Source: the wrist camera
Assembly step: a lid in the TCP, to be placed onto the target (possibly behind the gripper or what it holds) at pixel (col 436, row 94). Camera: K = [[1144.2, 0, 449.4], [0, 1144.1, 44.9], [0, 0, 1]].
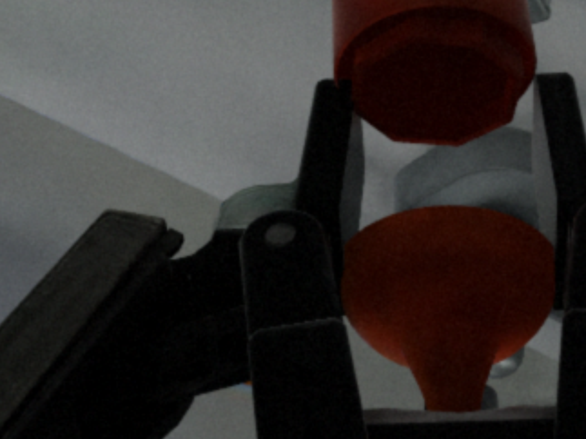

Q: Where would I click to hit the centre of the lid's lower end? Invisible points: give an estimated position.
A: (447, 271)
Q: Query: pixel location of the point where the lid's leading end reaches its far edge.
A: (447, 333)
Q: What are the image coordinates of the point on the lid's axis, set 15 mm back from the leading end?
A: (447, 356)
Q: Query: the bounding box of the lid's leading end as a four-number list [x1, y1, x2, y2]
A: [335, 202, 560, 333]
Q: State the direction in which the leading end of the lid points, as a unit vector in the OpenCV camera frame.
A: [0.00, -0.69, 0.72]
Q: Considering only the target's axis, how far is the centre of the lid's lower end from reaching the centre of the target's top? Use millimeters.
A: 26.9 mm
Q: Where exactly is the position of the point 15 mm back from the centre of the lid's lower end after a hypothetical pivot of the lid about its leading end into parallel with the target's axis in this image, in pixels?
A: (448, 360)
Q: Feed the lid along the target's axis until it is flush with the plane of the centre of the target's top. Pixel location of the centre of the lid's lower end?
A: (446, 135)
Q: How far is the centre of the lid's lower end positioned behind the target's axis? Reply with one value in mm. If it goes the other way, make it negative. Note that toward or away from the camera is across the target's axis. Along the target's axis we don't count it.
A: 11.1
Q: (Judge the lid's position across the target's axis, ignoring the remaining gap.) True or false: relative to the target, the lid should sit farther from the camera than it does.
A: False
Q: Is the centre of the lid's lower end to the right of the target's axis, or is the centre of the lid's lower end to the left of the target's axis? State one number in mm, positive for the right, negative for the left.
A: 1.7
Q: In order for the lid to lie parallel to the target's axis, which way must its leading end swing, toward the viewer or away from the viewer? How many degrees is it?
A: 4° toward
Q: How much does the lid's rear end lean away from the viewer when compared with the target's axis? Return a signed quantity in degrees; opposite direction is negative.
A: -4
